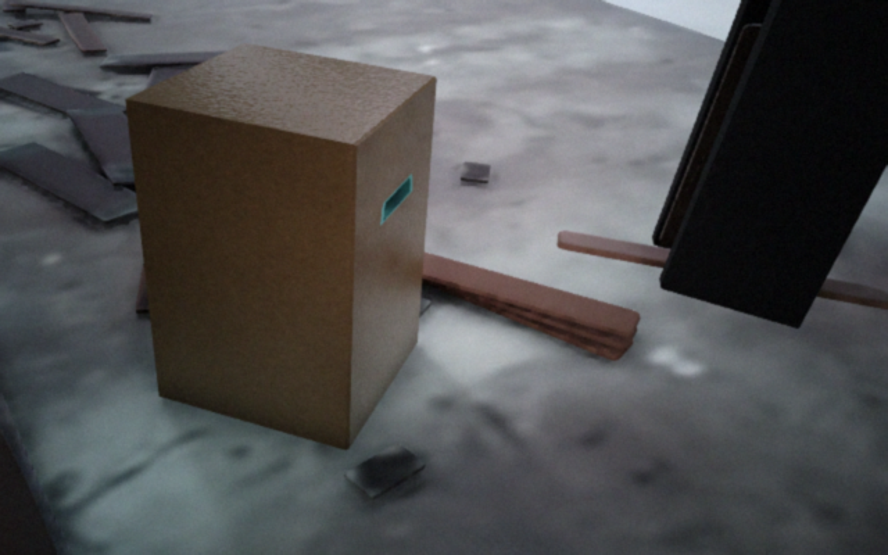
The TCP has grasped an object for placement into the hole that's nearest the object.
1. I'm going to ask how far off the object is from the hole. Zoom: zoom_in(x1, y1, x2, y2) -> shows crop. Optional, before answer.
zoom_in(310, 0, 730, 420)
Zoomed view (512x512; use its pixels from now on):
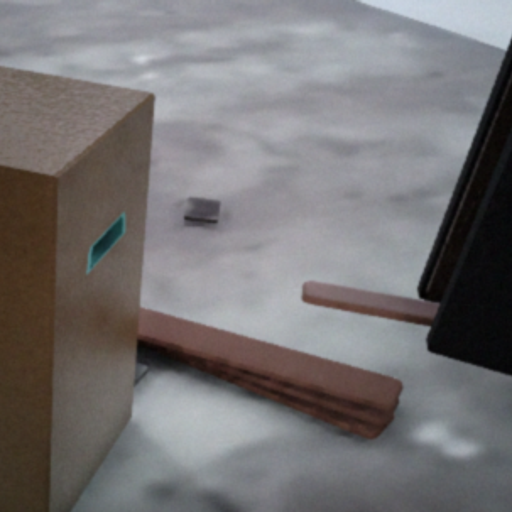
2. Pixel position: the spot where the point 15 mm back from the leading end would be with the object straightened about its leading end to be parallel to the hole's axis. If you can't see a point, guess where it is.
[395, 309]
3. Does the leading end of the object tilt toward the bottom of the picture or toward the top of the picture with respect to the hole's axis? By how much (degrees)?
Down, 2 deg
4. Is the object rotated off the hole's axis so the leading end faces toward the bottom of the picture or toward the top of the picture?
Down
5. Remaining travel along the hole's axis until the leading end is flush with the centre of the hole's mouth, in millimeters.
31.7 mm
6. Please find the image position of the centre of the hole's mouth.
[107, 240]
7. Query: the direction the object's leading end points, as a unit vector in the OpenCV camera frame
[-0.98, -0.19, 0.08]
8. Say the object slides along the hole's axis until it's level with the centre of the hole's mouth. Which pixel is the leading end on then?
[118, 250]
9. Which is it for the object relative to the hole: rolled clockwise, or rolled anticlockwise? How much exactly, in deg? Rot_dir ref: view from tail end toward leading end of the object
Clockwise, 13 deg
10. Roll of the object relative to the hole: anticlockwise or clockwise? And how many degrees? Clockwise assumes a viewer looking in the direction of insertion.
Clockwise, 13 deg
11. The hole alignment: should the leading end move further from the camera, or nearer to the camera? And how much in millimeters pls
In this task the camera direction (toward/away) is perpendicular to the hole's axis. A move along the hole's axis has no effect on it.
Nearer, 7.1 mm
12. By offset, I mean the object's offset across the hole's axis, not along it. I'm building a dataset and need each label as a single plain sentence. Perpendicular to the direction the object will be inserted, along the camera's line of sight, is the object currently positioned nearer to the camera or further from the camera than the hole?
It is positioned further from the camera.
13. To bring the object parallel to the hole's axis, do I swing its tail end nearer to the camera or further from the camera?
Nearer
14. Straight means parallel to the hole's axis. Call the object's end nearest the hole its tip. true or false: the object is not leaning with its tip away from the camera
true
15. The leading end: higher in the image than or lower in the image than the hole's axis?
Lower
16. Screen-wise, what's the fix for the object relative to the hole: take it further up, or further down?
Take it further up on the screen.
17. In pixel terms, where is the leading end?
[302, 289]
